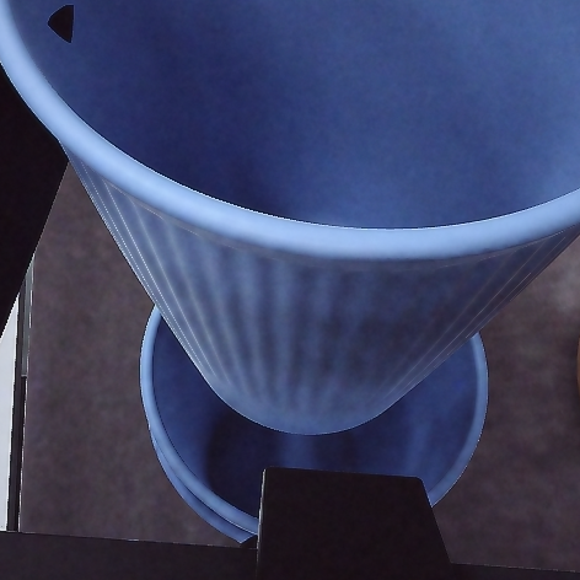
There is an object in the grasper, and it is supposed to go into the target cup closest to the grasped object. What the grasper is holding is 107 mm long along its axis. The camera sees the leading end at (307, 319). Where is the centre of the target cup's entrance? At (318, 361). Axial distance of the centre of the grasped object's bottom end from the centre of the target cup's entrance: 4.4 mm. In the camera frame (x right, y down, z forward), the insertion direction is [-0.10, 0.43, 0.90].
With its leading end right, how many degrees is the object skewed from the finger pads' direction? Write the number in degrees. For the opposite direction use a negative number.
1

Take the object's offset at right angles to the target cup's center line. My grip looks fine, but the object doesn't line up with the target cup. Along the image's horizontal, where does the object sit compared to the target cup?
To the left of it.

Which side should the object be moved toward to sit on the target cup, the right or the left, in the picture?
right

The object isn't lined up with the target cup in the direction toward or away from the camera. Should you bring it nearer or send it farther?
Nearer

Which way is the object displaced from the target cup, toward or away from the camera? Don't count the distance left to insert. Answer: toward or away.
away

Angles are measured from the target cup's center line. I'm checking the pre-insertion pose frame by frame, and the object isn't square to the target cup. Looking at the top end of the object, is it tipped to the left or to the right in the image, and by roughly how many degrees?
To the left, about 3°

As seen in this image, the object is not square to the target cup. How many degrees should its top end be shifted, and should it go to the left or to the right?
3 degrees, to the right

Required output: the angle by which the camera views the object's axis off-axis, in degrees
24°

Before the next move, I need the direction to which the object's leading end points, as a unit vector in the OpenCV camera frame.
[-0.04, 0.45, 0.89]

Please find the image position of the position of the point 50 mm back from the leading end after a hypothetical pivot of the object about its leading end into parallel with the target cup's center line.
(340, 208)

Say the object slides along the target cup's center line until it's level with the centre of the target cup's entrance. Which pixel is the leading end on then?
(305, 327)
